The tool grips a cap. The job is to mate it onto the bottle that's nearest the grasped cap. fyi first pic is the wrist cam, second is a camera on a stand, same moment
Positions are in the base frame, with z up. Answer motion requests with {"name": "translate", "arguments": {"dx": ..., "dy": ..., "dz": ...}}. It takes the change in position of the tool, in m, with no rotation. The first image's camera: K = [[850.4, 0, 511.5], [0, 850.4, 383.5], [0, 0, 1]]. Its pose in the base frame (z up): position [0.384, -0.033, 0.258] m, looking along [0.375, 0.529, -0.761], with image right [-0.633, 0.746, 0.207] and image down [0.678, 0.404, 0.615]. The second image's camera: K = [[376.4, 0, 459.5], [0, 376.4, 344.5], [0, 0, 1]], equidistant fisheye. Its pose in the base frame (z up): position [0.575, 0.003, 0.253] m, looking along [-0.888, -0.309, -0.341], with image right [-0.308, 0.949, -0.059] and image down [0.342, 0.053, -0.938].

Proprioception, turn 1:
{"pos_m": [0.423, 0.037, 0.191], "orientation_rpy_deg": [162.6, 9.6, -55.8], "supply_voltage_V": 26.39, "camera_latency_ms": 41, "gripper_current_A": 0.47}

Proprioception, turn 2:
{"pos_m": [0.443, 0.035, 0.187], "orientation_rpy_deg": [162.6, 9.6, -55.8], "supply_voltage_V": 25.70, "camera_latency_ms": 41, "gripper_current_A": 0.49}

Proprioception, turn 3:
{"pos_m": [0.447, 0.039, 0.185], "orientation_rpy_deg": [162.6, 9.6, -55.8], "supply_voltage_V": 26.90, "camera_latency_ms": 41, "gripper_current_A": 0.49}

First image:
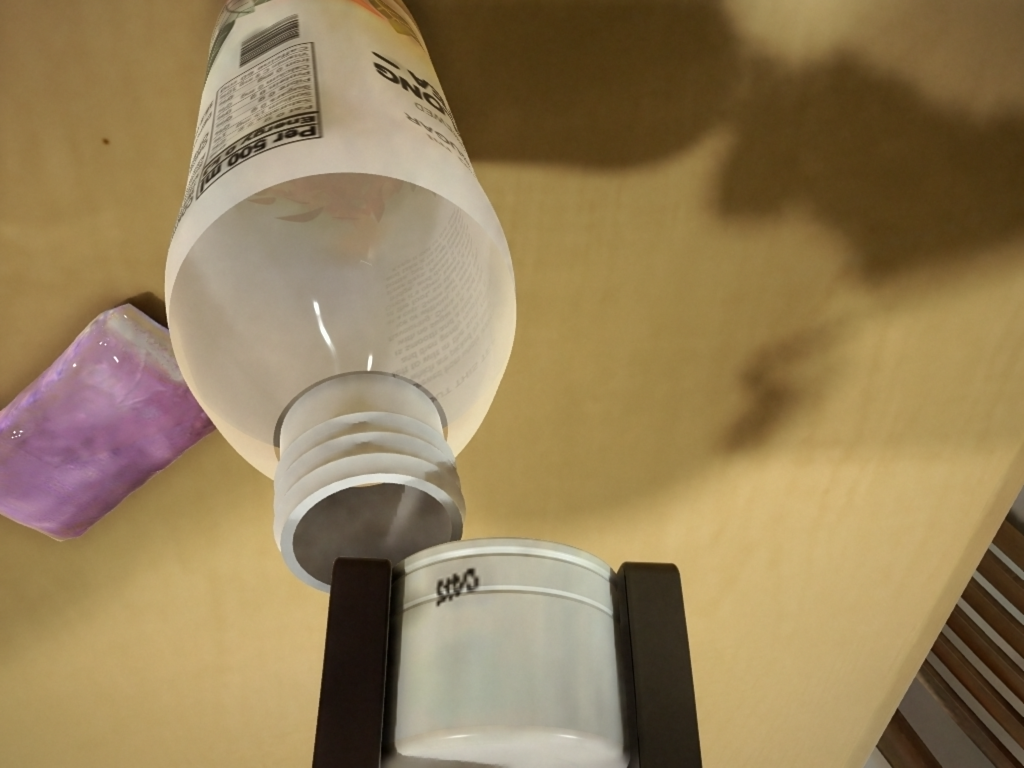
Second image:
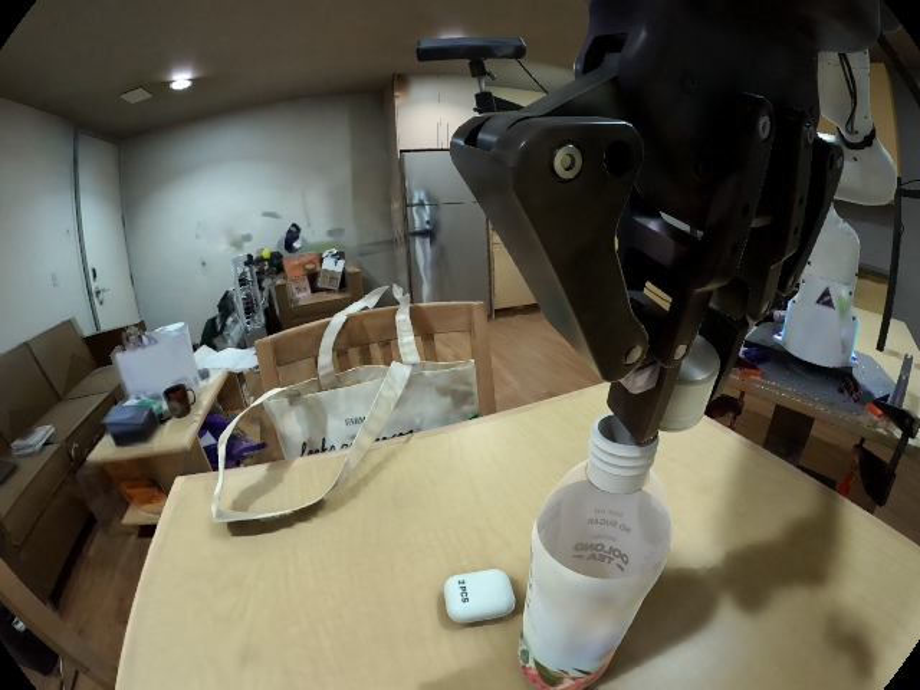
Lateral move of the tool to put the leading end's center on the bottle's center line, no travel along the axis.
{"name": "translate", "arguments": {"dx": 0.007, "dy": -0.015, "dz": 0.000}}
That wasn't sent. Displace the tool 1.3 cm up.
{"name": "translate", "arguments": {"dx": 0.000, "dy": 0.000, "dz": 0.013}}
